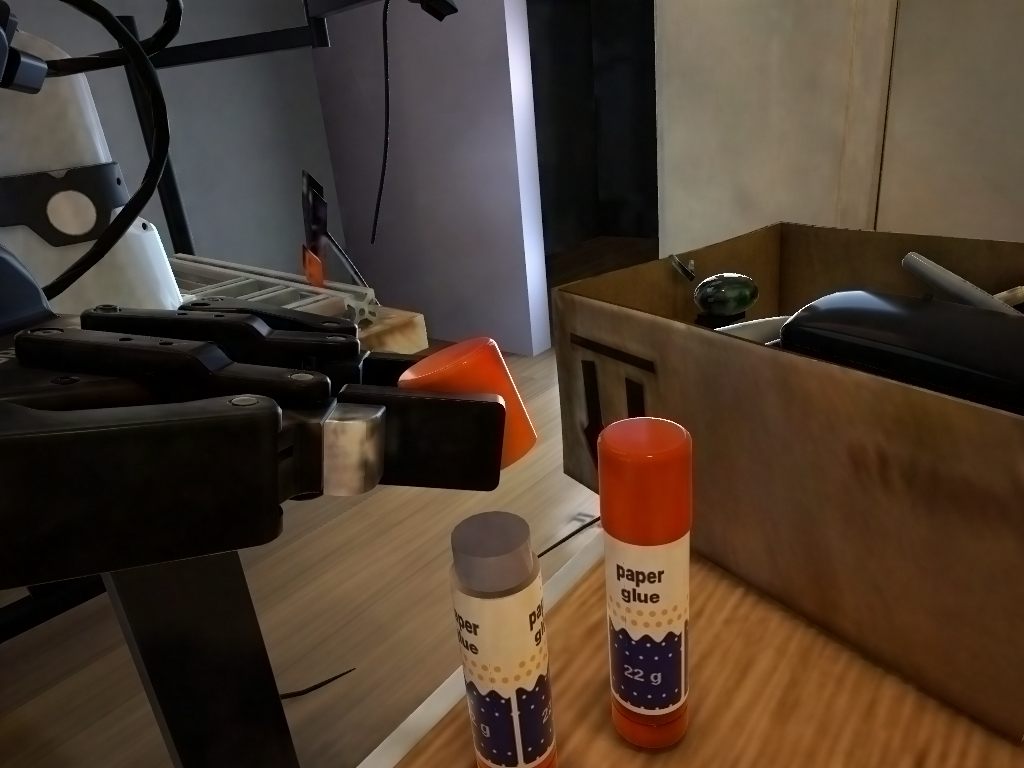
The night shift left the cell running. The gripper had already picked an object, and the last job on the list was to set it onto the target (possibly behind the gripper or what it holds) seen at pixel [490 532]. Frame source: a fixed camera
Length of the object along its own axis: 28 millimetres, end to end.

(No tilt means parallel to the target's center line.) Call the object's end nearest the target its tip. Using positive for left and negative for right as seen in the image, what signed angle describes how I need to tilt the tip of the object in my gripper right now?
17°

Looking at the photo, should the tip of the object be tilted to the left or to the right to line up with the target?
To the left.

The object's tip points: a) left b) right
b

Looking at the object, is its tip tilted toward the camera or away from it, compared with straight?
toward

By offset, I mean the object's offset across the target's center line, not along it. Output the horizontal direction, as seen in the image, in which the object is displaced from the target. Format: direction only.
right

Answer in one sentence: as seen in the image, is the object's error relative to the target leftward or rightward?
Its error is rightward.

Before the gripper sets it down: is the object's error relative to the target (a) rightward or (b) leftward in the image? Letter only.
a

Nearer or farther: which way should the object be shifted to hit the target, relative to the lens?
Farther

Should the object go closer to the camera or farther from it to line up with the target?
Farther

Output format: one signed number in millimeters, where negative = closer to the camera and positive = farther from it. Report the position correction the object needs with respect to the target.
1.1
